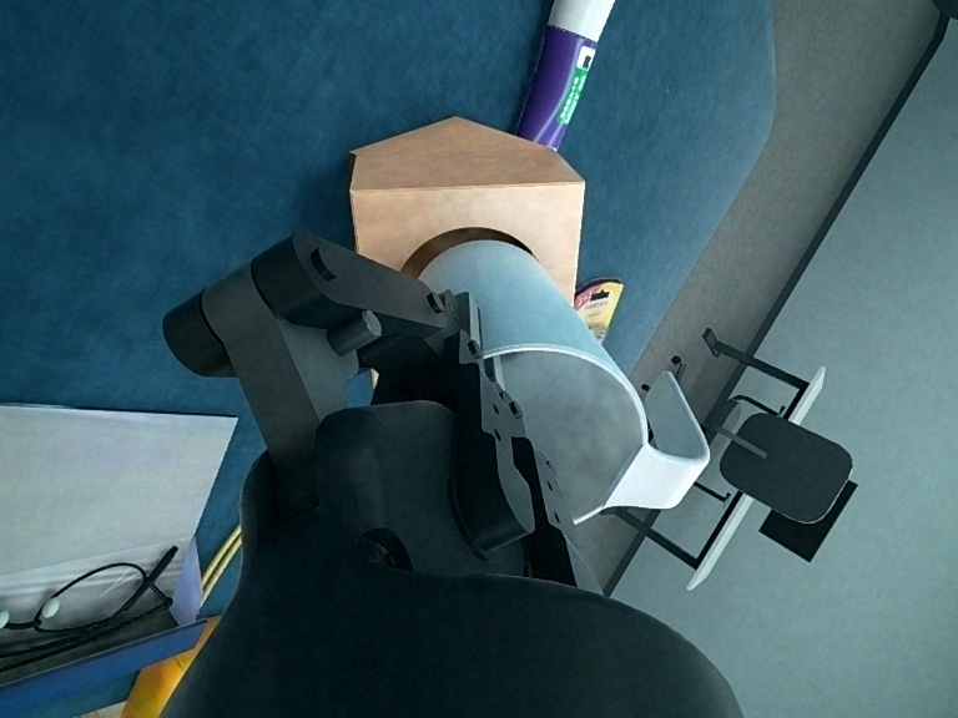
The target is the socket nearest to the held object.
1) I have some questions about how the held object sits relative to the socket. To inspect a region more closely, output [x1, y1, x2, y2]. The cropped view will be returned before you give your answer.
[330, 160, 630, 460]
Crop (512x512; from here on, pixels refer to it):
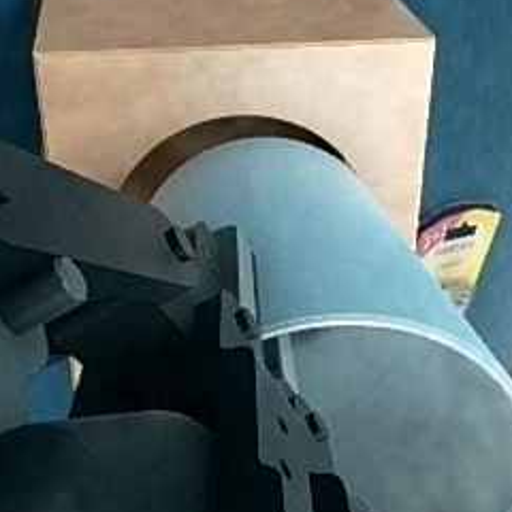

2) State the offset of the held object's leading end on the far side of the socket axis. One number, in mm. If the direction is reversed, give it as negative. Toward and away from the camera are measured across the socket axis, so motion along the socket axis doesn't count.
3

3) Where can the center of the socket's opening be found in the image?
(240, 242)

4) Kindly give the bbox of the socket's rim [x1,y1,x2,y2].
[107, 115, 371, 352]

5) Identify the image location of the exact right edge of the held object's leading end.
(375, 219)

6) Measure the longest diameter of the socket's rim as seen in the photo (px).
266

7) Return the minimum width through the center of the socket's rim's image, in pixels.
235

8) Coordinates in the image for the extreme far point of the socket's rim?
(269, 348)

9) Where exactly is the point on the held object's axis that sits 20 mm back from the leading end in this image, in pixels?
(268, 286)

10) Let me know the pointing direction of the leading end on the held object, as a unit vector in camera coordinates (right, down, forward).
[-0.12, -0.53, 0.84]

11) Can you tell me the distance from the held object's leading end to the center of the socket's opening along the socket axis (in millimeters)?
1

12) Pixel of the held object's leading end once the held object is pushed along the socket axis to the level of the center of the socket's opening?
(258, 249)
